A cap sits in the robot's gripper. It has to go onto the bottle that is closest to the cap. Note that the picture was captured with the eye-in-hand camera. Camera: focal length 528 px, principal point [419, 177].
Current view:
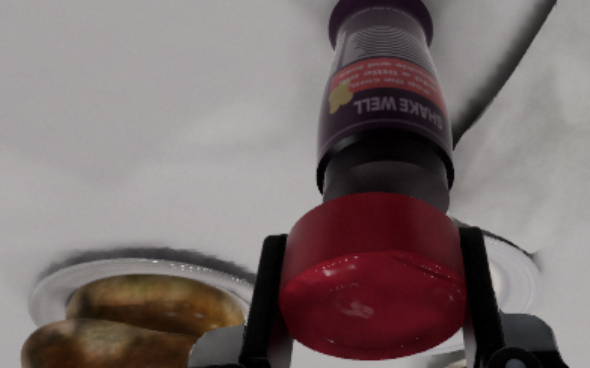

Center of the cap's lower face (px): [375, 252]
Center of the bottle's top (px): [386, 205]
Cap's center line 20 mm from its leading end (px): [375, 314]
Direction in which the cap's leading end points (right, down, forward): [-0.07, -0.69, 0.72]
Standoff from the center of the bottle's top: 2.60 cm
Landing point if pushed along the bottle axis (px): [374, 184]
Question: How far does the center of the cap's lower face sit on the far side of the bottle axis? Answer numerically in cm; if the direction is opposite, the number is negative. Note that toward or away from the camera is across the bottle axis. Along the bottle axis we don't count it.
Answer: -1.04
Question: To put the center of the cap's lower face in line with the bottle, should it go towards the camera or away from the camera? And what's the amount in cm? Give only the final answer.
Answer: Away, 1.04 cm
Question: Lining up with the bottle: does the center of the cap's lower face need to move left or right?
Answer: Right
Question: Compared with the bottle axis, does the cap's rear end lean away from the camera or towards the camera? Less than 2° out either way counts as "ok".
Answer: Towards
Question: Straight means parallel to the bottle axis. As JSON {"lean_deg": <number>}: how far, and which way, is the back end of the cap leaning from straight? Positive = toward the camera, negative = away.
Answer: {"lean_deg": 3.3}
